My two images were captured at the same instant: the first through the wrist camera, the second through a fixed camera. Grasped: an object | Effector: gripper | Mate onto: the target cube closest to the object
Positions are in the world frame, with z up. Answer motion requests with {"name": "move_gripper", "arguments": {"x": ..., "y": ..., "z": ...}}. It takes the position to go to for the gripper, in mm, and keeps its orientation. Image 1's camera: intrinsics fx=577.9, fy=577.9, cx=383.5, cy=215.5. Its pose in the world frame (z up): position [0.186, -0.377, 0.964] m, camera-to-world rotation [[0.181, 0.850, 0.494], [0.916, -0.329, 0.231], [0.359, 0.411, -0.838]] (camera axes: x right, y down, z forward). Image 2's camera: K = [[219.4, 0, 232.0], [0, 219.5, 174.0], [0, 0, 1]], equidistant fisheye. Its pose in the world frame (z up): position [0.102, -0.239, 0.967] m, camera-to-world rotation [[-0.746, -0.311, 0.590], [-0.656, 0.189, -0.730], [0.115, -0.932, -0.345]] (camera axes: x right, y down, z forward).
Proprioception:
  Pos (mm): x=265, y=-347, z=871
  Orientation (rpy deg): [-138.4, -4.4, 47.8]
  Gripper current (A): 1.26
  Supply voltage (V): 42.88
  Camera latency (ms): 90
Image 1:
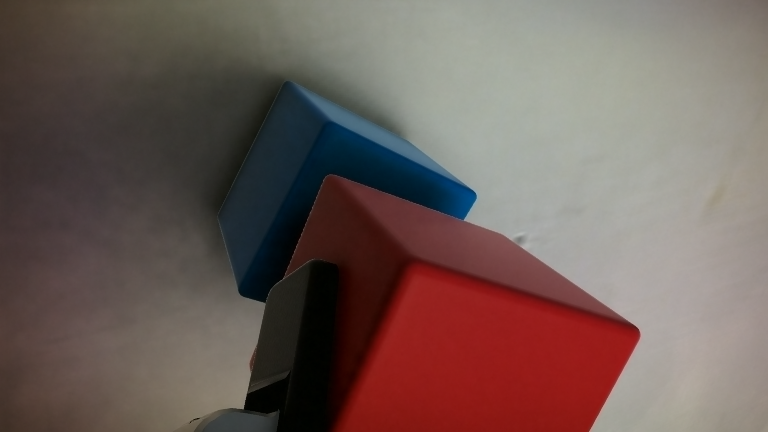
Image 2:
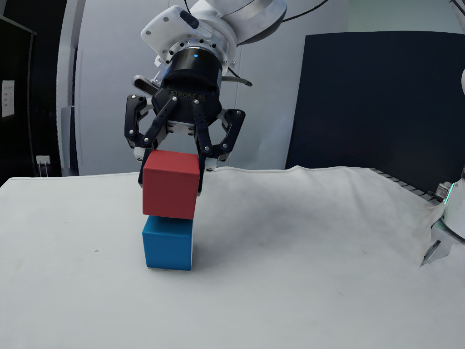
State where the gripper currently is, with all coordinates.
x=265, y=-347, z=871
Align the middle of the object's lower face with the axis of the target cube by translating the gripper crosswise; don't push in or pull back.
{"name": "move_gripper", "arguments": {"x": 261, "y": -344, "z": 871}}
